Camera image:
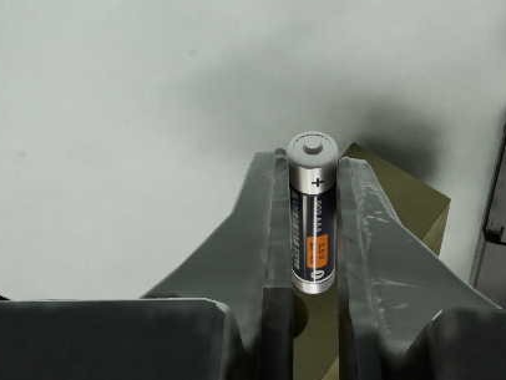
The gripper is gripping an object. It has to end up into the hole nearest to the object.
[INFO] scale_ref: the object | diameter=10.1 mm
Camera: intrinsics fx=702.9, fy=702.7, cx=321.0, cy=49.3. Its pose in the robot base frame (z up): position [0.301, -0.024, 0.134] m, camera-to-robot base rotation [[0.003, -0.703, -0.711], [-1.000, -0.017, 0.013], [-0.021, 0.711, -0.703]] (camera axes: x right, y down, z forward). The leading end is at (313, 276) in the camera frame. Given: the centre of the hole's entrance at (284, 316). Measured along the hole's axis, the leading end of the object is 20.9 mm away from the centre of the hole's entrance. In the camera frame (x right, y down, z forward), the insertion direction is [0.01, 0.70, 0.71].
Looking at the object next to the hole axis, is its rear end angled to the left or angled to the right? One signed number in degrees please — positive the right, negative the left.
+2
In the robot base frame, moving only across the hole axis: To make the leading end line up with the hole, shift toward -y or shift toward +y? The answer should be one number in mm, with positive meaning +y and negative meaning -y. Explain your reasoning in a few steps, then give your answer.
Move to the right ≈ -7.9 mm, along [0.01, -0.99, -0.12]
Move further from the camera ≈ 0.5 mm, along [0.00, 0.12, -0.99]
y: -7.9 × -0.99 + 0.5 × 0.12 = 7.9 mm
Answer: +7.9
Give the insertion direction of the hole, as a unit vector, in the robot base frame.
[-1.00, -0.01, 0.00]
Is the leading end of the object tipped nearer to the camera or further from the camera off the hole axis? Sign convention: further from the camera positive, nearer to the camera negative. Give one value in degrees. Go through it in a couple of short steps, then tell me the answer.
If it were straight, the object would be seen about 27° from end-on
It's seen about 35° from end-on
Its rear end leans 35 - 27 = 8° further from the camera, so its leading end points nearer to the camera
Answer: -8
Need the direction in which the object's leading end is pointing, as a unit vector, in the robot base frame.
[-0.99, 0.00, 0.14]
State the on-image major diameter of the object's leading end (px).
43
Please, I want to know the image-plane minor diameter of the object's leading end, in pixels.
37
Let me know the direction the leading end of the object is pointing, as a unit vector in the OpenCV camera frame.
[0.00, 0.79, 0.61]
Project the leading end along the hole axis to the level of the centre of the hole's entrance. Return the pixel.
(314, 314)
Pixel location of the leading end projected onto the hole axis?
(279, 277)
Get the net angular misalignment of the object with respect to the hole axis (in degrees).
8
